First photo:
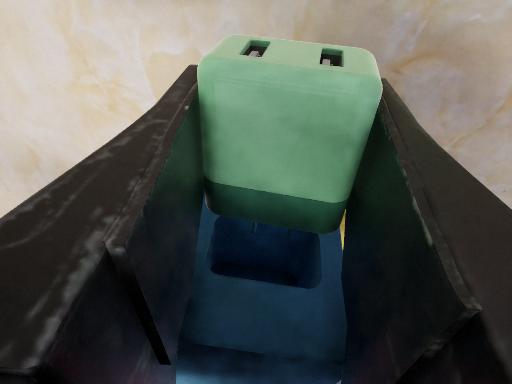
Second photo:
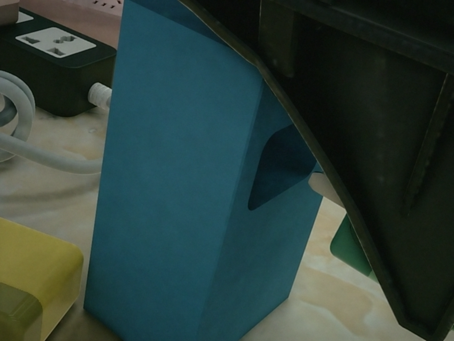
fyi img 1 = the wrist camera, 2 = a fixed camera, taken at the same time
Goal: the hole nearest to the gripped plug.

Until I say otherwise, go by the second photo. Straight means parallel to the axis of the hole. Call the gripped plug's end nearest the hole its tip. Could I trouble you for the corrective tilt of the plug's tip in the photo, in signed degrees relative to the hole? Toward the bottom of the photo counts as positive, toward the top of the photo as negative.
+2°
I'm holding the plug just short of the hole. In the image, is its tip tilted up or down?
Up
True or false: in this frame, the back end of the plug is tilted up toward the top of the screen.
False
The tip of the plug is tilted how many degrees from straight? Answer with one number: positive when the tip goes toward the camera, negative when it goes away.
+8°
